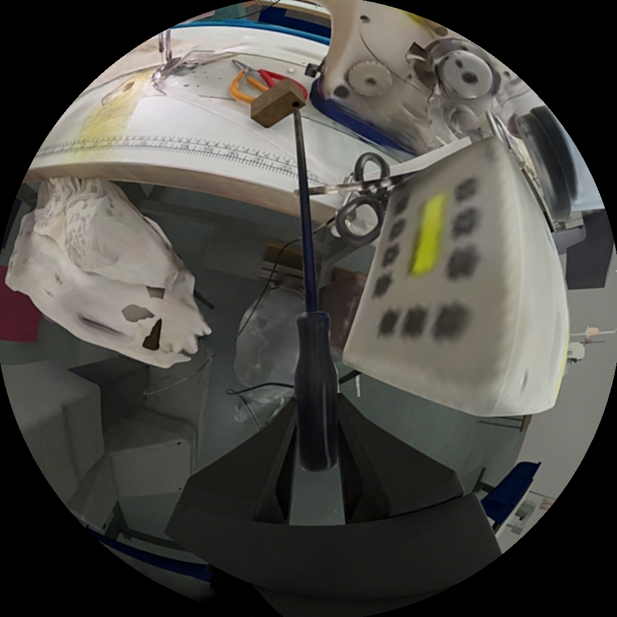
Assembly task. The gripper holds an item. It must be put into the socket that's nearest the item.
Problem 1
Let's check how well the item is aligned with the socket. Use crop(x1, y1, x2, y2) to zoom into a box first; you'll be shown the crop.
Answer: crop(240, 60, 340, 160)
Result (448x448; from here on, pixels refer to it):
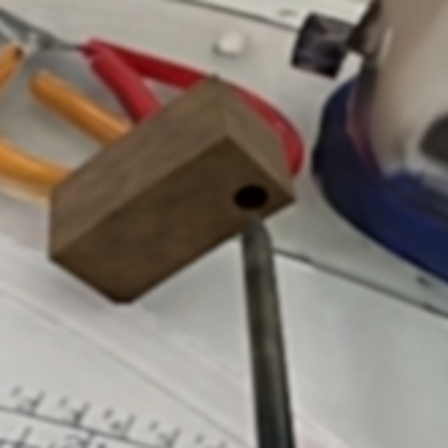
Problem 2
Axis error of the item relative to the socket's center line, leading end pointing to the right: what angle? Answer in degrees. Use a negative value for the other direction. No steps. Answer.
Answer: 3
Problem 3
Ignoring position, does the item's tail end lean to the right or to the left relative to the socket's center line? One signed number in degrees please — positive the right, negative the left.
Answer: -3
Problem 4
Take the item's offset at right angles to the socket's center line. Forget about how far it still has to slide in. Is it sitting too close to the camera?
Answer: No
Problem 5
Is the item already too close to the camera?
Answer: No
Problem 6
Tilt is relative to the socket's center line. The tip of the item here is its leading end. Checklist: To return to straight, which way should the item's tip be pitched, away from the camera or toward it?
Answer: The tip should be pitched 6° toward the camera.
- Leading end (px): [254, 216]
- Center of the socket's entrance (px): [251, 197]
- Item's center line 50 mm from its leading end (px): [261, 338]
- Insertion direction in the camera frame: [-0.13, -0.99, 0.05]
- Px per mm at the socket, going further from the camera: 3.5
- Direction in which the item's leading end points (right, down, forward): [-0.06, -0.99, 0.15]
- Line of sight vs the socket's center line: 33°
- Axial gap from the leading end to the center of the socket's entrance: 2.8 mm
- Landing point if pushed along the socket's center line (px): [252, 209]
